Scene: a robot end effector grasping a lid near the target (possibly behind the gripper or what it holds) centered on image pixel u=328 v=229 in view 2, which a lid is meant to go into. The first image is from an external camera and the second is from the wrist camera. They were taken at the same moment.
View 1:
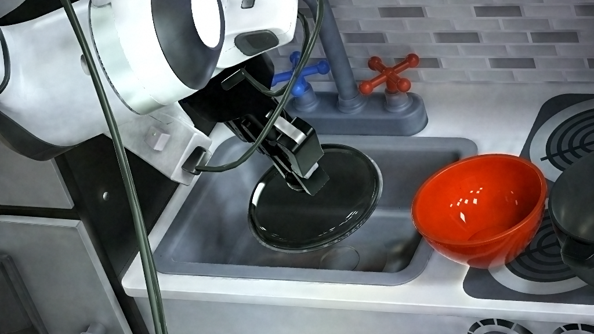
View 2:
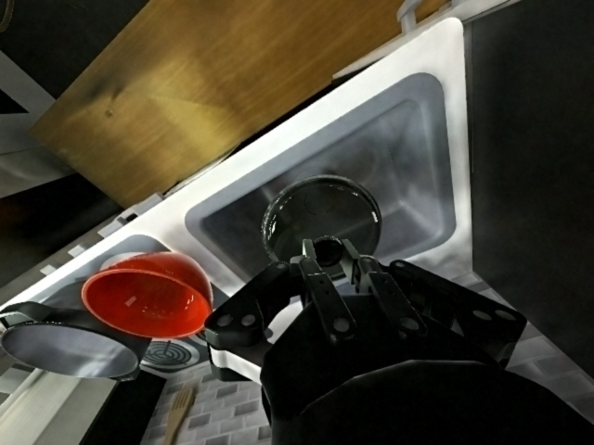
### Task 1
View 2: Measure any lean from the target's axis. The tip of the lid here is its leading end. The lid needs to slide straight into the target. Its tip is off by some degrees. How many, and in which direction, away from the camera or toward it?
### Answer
7 degrees, away from the camera.
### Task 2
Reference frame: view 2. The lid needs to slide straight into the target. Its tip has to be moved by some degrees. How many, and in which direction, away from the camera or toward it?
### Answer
7 degrees, toward the camera.
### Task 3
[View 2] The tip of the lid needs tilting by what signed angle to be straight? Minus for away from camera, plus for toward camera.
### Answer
+7°
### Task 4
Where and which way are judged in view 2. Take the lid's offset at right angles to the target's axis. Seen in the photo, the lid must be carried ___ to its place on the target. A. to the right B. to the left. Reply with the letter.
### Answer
A
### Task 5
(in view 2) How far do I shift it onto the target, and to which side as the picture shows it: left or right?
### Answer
9 mm to the right
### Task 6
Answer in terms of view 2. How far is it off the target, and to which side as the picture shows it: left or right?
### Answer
9 mm to the left
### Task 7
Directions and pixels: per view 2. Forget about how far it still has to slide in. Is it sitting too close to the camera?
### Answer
Yes
